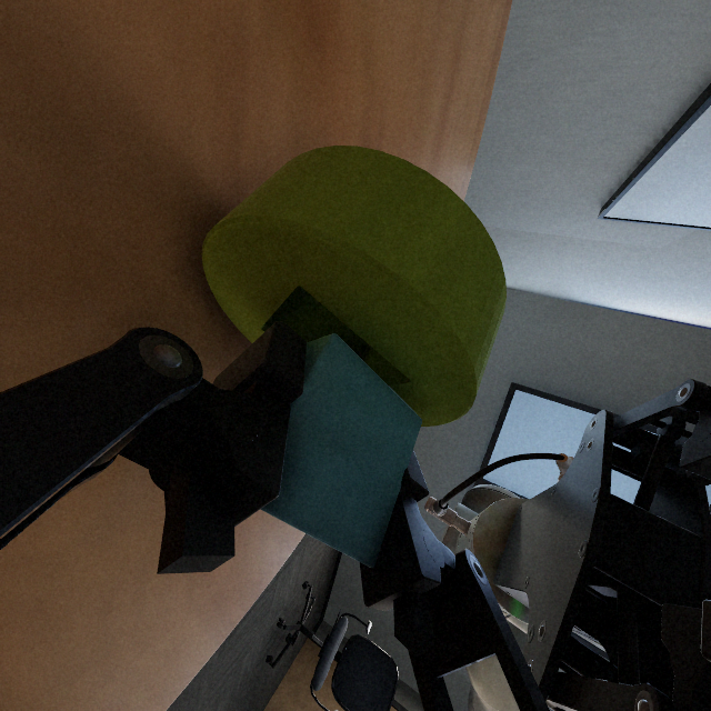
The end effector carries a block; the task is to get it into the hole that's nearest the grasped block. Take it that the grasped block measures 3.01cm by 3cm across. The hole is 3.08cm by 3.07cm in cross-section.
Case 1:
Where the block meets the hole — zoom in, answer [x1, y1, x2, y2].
[140, 280, 500, 640]
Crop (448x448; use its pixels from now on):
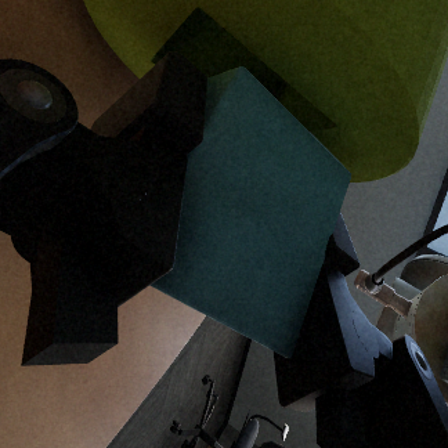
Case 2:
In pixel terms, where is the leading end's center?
(248, 132)
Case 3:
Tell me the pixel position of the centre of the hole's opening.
(233, 89)
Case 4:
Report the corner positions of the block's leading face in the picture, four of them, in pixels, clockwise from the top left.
(155, 95), (243, 63), (354, 174), (251, 174)
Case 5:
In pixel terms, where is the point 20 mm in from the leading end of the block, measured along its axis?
(196, 229)
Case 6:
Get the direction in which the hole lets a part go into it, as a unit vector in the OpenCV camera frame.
[0.46, -0.77, 0.44]
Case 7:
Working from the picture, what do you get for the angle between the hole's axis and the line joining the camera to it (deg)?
66
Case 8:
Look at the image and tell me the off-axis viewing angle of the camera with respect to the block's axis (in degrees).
65
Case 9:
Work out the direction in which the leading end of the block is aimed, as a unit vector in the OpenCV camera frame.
[0.40, -0.76, 0.52]
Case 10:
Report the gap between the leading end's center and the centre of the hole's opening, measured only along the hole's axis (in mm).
5
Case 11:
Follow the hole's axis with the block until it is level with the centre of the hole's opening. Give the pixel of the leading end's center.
(260, 111)
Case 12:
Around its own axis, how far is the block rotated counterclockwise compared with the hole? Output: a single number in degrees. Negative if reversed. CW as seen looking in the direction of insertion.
-9
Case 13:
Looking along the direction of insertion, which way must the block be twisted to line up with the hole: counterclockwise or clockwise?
counterclockwise
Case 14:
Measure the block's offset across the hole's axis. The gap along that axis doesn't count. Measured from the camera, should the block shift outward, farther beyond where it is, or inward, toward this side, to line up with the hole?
Inward
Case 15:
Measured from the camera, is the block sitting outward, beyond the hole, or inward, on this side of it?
Outward
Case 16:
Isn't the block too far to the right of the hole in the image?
Yes
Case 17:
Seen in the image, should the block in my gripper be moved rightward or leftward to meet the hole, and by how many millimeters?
Leftward, 7 mm
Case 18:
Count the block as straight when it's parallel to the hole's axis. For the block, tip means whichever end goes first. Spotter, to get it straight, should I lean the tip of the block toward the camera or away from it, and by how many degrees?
Toward the camera, 5°
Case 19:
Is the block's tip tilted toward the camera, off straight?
No.
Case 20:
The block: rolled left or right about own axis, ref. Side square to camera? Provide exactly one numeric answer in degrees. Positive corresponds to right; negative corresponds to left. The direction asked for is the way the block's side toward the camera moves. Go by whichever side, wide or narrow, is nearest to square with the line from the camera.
+30
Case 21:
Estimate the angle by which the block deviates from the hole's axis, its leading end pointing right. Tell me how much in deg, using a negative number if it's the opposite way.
-2
